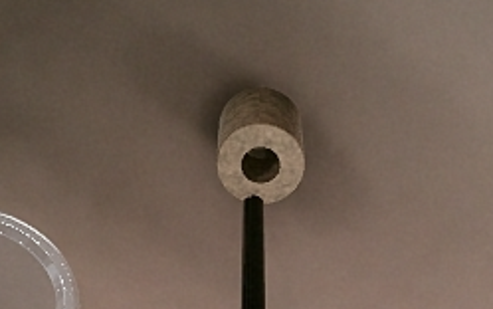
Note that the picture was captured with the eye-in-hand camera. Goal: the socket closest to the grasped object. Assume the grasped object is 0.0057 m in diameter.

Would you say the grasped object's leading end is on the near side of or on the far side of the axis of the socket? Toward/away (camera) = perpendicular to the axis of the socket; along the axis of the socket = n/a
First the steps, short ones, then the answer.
Leading end at [253, 204], socket at [260, 165]
Gap along the axis ≈ 15.3 mm
Pushed straight in, it lands at [253, 178]
Its miss has a component of 13.5 px to the far side
Scale that way ≈ 3.27 px/mm
Offset = 13.5 / 3.27 = 4.1 mm
Final answer: Far side
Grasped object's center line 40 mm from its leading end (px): [253, 288]
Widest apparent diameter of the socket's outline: 40 px
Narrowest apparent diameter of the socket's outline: 36 px
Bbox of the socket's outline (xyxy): [240, 147, 280, 183]
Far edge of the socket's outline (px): [260, 183]
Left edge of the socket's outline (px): [240, 165]
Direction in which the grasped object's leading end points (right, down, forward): [-0.01, -0.61, 0.79]
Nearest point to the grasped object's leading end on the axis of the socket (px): [260, 190]
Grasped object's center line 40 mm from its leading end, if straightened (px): [252, 282]
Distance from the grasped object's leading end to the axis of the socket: 4.6 mm
